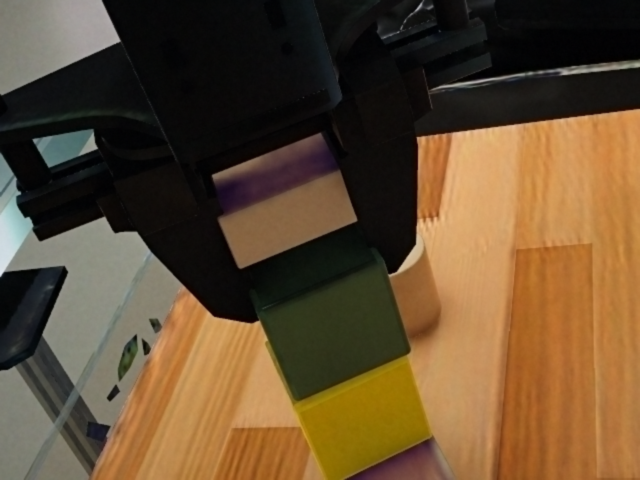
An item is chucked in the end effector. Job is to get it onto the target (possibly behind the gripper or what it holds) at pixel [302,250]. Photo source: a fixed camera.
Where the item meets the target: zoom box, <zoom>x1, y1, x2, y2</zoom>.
<zoom>170, 40, 490, 360</zoom>
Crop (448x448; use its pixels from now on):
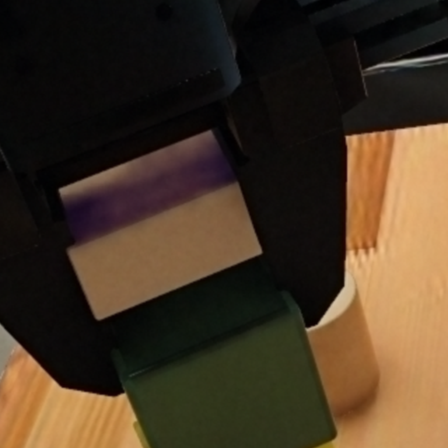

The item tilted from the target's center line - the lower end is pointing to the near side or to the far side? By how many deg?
Far side, 1°

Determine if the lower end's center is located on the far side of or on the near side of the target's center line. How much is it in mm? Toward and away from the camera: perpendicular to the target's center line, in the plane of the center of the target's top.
Far side, 4.7 mm

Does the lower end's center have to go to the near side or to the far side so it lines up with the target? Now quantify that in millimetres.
Near side, 4.7 mm

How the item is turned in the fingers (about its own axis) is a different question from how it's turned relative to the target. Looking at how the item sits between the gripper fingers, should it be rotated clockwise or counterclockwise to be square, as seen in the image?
Clockwise

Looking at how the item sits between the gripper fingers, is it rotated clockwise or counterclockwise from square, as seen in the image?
Counterclockwise

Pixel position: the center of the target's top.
x=185, y=294

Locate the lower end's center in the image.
x=165, y=238

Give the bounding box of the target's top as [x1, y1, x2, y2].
[81, 216, 300, 383]

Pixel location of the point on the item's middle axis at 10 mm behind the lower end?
x=146, y=188

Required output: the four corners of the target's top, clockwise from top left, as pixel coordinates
x=81, y=284, x=244, y=216, x=300, y=306, x=119, y=383

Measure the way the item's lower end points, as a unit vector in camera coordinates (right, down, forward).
[0.28, 0.75, 0.59]

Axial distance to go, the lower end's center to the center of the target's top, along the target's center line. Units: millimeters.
8.5 mm

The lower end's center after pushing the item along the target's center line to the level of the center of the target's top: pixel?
x=181, y=278

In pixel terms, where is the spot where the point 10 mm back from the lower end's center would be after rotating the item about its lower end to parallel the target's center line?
x=146, y=188
